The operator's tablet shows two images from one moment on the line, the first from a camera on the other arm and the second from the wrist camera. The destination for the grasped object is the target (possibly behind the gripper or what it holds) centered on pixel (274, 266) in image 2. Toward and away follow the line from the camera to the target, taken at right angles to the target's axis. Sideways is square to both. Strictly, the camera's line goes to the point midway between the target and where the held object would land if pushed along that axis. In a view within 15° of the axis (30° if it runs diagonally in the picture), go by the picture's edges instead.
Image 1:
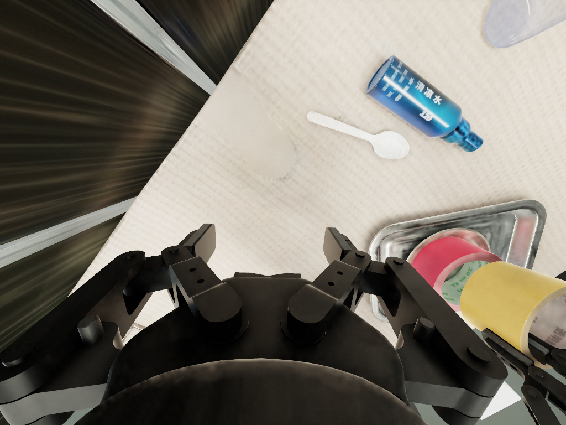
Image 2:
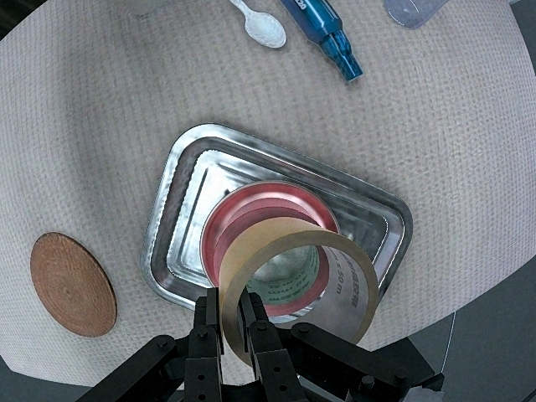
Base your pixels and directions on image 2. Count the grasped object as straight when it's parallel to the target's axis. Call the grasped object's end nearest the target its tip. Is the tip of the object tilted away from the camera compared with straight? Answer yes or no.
yes
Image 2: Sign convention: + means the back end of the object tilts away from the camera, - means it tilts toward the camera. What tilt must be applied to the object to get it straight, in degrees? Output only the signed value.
+4
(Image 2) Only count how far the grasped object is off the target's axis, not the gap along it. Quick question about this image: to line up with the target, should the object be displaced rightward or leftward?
It should be displaced leftward.
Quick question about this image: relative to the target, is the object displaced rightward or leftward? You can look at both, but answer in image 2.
It's displaced rightward.
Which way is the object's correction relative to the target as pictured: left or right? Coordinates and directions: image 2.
Left
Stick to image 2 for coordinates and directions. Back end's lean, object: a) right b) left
a
